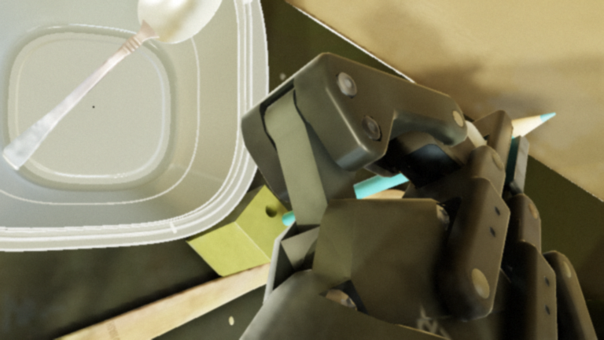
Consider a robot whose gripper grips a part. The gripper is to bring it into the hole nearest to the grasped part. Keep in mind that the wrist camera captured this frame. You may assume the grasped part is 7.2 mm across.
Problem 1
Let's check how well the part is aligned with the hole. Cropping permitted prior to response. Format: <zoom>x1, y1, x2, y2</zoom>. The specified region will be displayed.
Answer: <zoom>240, 170, 340, 270</zoom>
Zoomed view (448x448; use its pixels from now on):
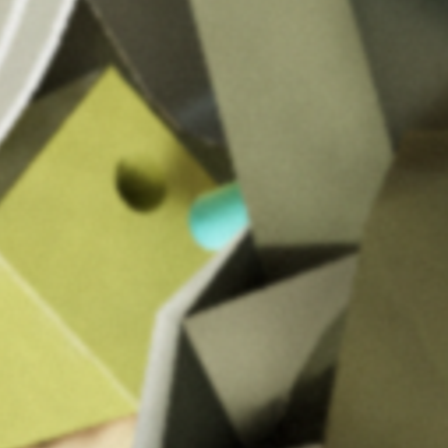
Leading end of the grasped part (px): (208, 224)
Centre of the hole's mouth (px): (140, 182)
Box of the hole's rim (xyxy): [114, 151, 166, 213]
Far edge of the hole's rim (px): (163, 173)
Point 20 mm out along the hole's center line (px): (240, 139)
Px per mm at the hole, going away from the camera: 6.3
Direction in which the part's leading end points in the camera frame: [-0.61, 0.30, 0.73]
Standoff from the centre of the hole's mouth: 4 mm
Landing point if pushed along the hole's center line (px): (190, 231)
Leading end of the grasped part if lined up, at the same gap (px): (158, 174)
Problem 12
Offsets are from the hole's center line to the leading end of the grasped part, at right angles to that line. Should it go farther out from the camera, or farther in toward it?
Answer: Farther in toward the camera, 4 mm.
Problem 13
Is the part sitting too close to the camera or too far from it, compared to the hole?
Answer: Too far
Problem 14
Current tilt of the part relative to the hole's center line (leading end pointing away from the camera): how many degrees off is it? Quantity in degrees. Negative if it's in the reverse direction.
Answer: 1
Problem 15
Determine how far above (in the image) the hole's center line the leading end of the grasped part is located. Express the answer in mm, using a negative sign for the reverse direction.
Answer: -8
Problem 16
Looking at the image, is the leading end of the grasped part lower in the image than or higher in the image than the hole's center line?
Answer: Lower
